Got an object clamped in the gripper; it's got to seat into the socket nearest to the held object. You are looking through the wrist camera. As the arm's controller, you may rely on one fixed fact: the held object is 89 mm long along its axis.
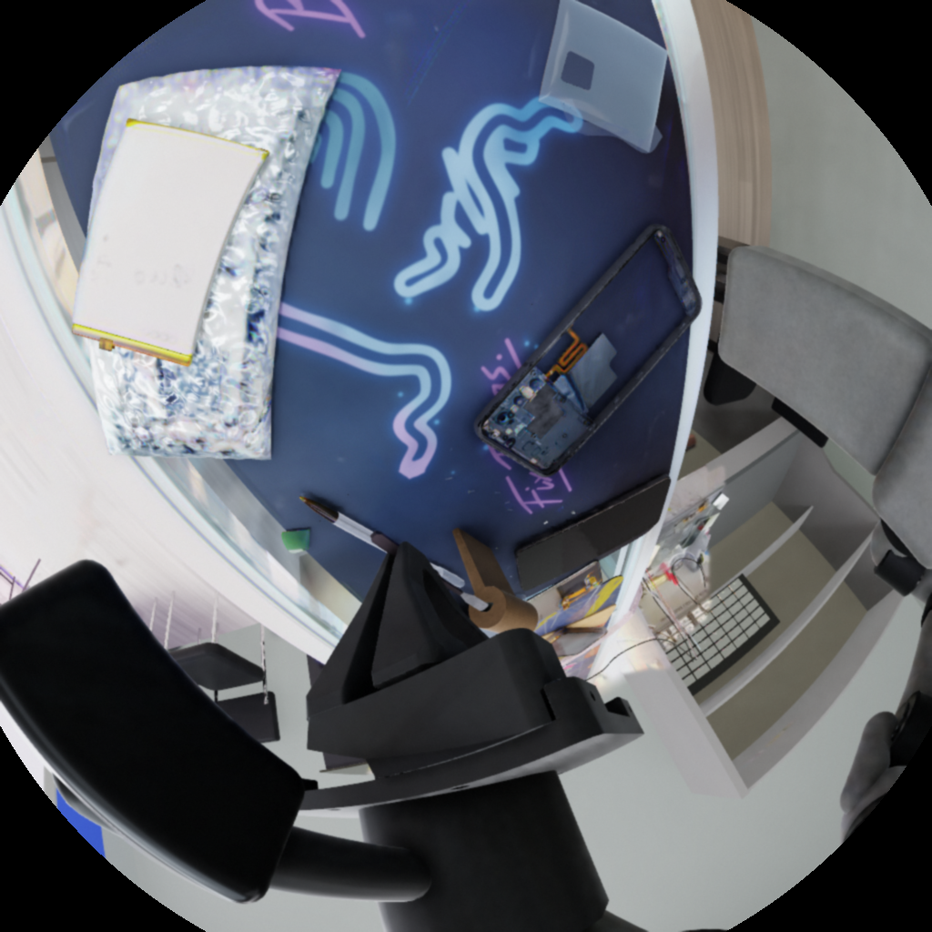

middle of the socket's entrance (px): [486, 607]
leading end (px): [485, 608]
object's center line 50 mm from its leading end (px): [432, 574]
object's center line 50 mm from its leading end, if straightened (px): [428, 585]
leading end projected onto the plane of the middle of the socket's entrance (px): [493, 611]

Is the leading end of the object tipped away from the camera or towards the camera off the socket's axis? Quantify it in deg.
towards, 1°

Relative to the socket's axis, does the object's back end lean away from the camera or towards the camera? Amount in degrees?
away, 1°

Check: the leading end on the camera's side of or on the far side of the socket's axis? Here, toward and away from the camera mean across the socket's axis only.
camera's side

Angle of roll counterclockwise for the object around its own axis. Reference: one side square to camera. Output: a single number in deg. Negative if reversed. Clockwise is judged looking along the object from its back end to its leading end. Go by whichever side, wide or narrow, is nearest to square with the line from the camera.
-25

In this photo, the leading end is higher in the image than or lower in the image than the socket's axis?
lower

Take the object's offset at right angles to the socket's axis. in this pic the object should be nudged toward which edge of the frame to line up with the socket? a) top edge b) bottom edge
a

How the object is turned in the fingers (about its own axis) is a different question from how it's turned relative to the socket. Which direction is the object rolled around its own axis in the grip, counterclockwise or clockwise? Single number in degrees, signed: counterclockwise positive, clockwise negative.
8

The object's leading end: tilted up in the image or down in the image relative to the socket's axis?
down

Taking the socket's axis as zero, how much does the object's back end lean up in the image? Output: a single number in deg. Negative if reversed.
6
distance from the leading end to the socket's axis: 5.7 mm
